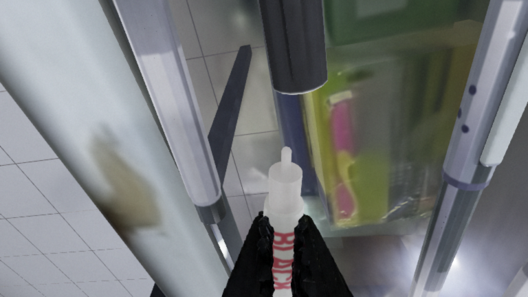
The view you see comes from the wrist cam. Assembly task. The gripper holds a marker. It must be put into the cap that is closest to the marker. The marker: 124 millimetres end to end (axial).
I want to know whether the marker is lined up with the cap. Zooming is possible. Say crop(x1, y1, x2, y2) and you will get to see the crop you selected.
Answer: crop(200, 0, 440, 240)
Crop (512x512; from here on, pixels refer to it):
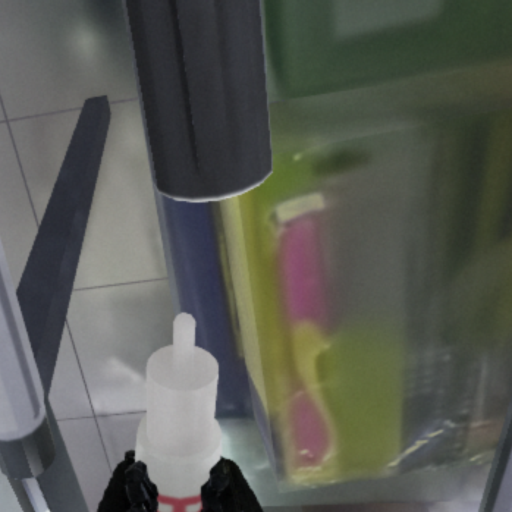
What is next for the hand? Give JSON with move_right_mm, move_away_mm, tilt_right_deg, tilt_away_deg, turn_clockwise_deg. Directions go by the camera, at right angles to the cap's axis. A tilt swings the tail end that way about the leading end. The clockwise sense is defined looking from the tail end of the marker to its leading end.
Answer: {"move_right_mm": 4.5, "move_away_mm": 2.4, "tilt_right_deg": 10, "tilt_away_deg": 0, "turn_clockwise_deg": 0}
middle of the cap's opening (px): [213, 176]
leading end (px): [184, 314]
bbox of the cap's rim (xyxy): [164, 155, 264, 199]
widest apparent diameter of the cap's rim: 101 px
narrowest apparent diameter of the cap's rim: 41 px
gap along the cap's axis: 12.5 mm
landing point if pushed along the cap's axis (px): [163, 196]
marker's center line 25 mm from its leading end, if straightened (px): [214, 479]
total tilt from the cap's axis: 10°
